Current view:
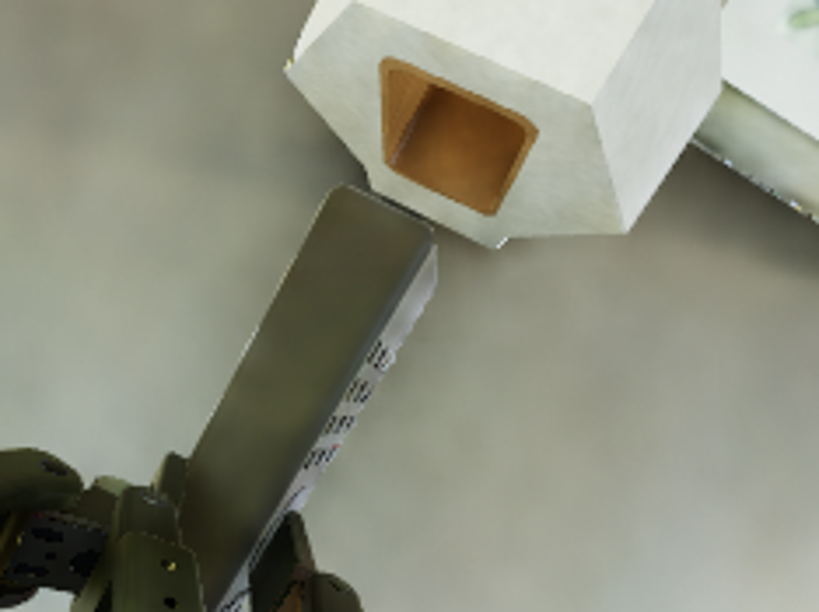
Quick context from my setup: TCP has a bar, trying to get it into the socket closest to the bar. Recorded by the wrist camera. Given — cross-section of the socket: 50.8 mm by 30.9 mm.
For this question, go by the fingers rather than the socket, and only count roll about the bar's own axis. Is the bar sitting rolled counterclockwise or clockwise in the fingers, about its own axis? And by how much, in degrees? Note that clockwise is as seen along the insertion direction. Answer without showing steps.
Counterclockwise, 25°
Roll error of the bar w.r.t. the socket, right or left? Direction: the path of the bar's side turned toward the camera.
Left
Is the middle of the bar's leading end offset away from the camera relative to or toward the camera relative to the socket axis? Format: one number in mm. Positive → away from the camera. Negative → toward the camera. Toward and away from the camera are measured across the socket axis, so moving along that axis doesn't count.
+0.6
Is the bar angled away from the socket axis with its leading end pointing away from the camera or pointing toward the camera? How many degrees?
Toward, 2°
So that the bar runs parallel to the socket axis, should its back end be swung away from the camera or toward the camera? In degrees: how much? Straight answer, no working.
Toward, 2°
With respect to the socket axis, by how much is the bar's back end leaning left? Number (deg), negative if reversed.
+1
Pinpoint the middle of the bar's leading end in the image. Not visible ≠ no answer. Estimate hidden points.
(395, 231)
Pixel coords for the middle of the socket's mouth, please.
(446, 150)
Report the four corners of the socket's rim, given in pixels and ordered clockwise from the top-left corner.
(386, 62), (531, 127), (488, 214), (388, 165)
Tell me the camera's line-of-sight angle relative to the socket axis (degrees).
70°
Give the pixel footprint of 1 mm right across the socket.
4.3
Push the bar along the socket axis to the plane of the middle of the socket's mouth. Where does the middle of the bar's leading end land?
(441, 149)
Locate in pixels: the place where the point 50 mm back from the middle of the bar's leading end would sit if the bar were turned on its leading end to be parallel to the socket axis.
(295, 411)
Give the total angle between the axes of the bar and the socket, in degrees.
2°
